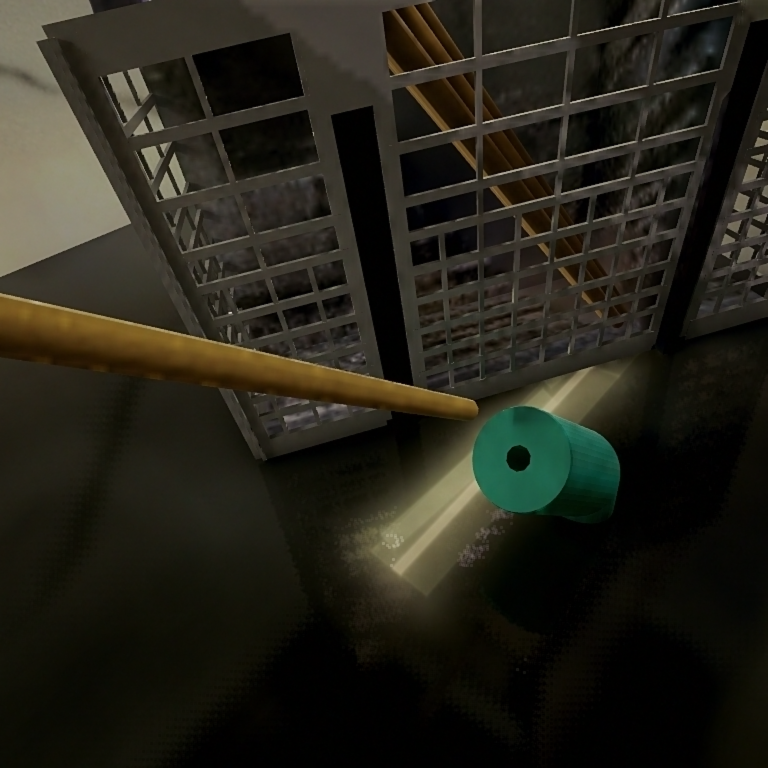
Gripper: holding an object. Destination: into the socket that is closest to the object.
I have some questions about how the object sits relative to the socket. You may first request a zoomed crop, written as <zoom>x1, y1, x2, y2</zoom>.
<zoom>380, 340, 560, 520</zoom>
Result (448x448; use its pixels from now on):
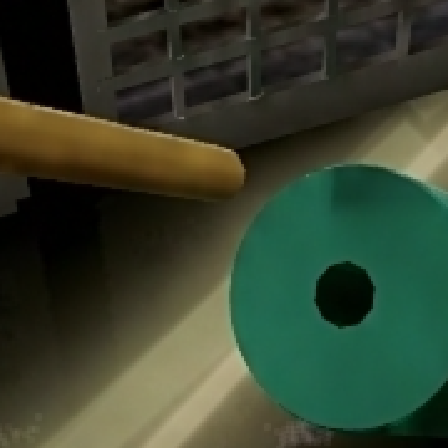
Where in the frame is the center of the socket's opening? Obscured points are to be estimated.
(344, 294)
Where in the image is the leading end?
(228, 176)
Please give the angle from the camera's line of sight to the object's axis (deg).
35°
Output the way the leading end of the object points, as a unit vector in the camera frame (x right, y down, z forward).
[0.69, 0.14, 0.71]
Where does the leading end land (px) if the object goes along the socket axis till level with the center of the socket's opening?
(305, 201)
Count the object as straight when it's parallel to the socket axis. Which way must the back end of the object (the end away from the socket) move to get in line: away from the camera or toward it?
Toward it
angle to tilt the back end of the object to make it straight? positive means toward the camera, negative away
+3°
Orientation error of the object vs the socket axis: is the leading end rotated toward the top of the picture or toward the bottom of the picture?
Up
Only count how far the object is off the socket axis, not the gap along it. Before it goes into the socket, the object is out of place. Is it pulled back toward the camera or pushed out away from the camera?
Pushed out
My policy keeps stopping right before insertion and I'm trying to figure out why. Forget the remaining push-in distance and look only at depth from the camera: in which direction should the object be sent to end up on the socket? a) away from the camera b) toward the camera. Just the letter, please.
b
